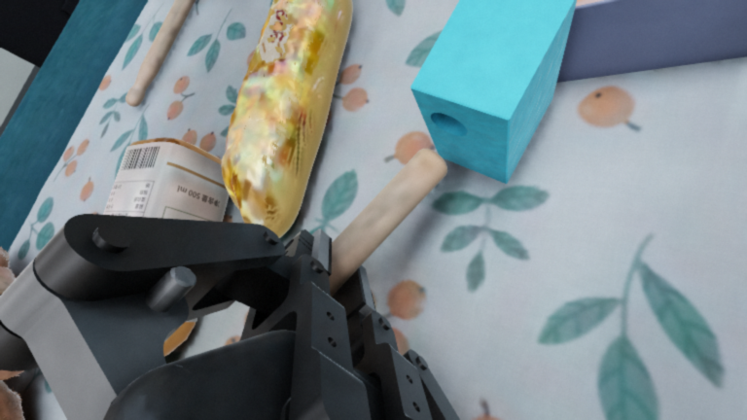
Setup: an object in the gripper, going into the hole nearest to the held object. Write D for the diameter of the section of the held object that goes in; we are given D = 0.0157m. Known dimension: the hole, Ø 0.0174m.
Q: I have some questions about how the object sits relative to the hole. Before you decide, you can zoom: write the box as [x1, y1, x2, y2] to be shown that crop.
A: [330, 60, 540, 270]
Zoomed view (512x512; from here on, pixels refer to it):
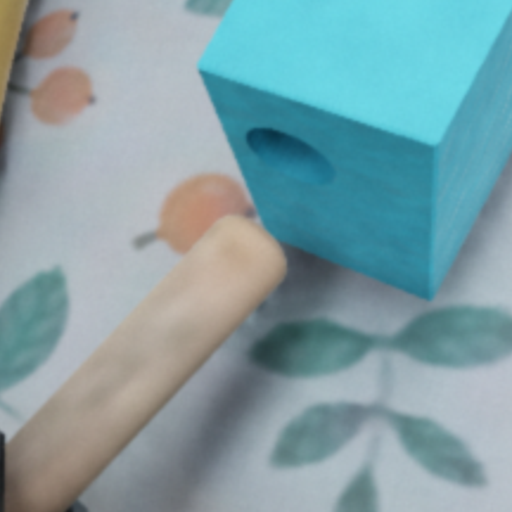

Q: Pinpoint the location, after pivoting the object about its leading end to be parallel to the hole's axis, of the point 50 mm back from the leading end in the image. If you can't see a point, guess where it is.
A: (130, 479)

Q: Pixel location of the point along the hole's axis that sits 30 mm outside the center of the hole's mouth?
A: (207, 306)

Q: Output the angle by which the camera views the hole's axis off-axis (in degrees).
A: 69 deg

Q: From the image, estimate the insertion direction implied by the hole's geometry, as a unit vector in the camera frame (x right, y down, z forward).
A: [0.49, -0.87, 0.06]

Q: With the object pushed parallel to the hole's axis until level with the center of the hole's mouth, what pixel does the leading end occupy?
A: (299, 173)

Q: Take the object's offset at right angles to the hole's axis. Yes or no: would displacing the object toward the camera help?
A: Yes

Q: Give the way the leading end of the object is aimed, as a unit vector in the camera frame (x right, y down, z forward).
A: [0.69, -0.73, 0.05]

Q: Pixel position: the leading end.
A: (265, 234)

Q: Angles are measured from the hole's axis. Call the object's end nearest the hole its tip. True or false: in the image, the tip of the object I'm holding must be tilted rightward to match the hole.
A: False

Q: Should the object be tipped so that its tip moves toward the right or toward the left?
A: Its tip should move toward the left.

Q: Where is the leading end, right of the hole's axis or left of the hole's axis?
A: right

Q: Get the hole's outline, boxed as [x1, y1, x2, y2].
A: [245, 127, 336, 184]

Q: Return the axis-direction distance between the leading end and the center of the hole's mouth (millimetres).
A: 12.7 mm

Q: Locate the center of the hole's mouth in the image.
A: (290, 157)
